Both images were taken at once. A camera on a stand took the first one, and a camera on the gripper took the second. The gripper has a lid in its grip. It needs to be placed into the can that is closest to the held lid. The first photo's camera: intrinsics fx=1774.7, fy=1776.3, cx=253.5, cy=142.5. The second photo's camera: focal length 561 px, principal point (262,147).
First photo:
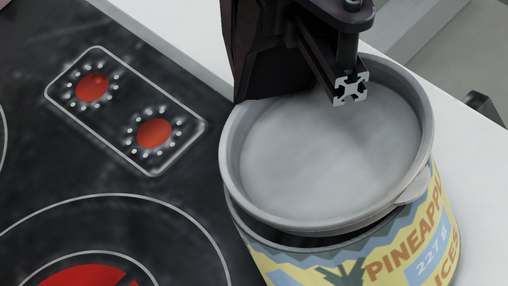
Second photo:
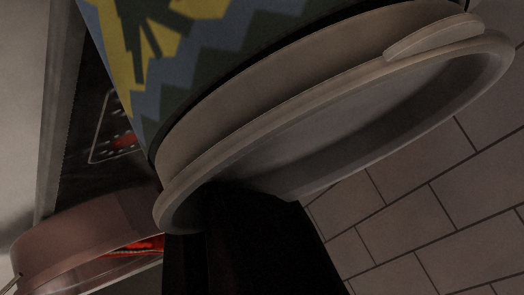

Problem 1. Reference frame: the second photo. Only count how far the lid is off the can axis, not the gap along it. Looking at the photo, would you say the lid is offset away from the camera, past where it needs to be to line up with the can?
No
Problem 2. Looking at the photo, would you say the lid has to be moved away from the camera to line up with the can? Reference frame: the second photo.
Yes
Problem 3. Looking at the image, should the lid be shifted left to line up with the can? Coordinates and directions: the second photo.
No
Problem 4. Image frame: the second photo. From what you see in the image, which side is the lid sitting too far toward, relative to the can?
The left
